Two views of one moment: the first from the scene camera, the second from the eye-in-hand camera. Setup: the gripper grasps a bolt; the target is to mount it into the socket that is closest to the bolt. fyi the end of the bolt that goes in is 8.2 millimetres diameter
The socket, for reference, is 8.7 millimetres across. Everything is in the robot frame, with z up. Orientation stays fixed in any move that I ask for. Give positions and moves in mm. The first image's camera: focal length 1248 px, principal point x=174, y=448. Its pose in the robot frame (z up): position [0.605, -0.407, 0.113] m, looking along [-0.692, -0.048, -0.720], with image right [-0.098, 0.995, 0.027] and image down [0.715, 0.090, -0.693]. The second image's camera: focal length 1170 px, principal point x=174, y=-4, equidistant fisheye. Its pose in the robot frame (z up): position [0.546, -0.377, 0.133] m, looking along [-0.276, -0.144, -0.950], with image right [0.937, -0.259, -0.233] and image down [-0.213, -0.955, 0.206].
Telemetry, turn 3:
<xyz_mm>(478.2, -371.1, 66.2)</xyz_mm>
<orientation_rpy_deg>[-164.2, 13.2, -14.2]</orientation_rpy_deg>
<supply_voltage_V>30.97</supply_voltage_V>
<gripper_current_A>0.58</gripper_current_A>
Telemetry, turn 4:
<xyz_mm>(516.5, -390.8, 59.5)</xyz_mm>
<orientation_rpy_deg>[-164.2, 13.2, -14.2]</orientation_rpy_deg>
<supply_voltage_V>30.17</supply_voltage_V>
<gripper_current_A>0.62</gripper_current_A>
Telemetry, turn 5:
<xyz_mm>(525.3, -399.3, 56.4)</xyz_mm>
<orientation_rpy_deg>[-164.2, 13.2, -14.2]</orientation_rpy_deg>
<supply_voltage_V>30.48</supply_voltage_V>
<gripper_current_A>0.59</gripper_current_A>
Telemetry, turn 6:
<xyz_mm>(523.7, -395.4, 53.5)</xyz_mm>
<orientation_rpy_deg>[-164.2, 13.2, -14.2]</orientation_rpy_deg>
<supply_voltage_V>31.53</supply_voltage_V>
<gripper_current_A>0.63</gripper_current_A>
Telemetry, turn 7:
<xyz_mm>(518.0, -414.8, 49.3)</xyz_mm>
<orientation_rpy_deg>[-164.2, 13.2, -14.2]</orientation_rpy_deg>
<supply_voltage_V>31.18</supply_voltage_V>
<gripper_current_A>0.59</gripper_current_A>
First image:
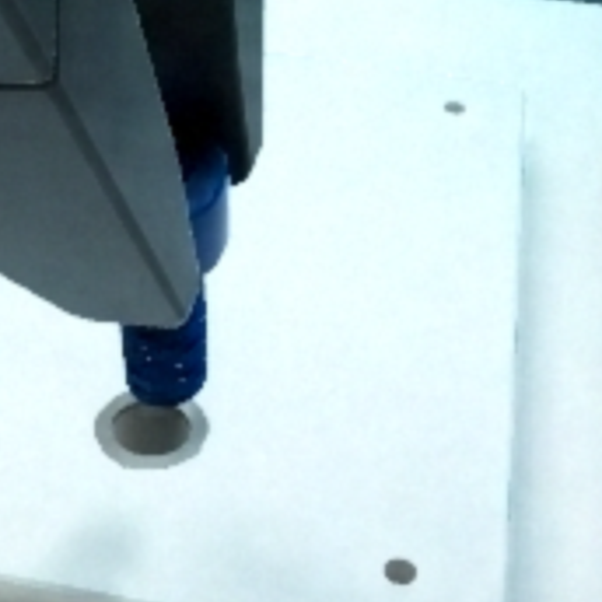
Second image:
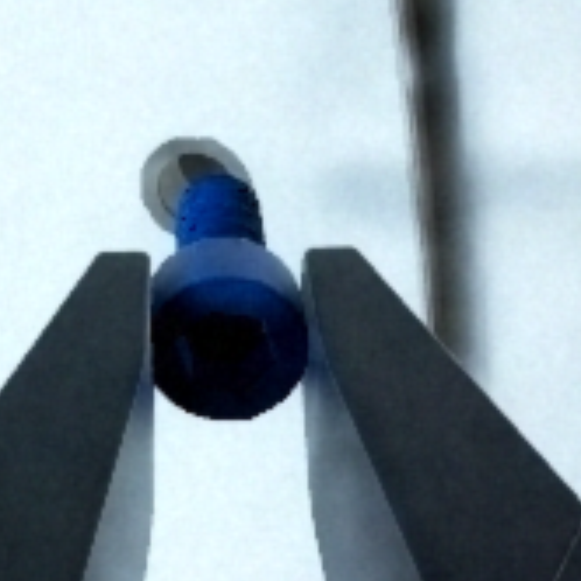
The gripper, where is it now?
(518.0, -414.8, 49.3)
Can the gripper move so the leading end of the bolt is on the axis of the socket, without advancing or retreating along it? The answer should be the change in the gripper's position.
(-6.0, -2.1, 0.0)
